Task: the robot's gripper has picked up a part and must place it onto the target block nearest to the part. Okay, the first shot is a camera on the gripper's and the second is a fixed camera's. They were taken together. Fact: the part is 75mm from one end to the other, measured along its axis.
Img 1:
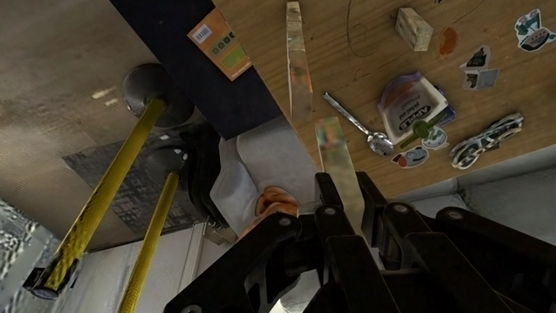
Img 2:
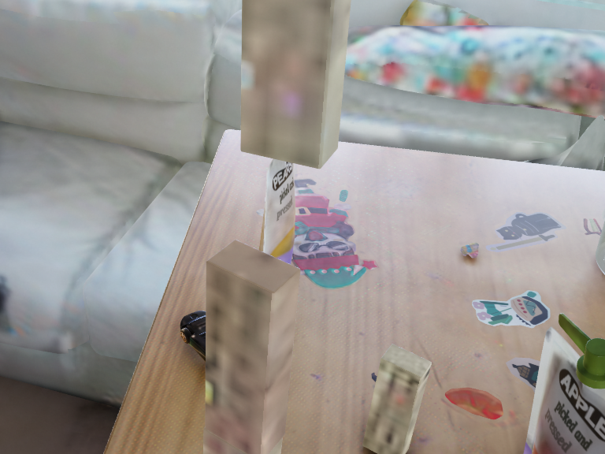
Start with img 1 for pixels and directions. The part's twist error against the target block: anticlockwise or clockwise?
The twist error is anticlockwise.
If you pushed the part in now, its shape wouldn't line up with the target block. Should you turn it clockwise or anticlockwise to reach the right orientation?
Turn it clockwise.
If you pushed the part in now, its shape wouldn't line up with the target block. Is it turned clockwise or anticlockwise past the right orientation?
It's turned anticlockwise past it.
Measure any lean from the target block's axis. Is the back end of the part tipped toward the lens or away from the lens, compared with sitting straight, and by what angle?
Toward the lens, 3°
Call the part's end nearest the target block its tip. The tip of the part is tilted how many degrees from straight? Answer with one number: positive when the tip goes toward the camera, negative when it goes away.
-3°
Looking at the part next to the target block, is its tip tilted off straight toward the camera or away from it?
Its tip is tilted off away from the camera.
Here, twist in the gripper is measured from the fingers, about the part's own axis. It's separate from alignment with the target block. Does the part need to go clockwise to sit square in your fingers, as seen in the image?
Yes
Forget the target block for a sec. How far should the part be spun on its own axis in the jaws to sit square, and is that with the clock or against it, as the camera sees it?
11 degrees with the clock
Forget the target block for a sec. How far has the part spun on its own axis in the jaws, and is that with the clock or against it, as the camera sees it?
11 degrees against the clock
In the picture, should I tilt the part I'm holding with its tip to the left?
No
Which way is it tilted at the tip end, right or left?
left
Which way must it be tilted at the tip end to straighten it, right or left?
right
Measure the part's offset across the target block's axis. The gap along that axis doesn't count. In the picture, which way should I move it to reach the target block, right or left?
left
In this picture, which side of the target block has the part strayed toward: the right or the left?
It has strayed toward the right.
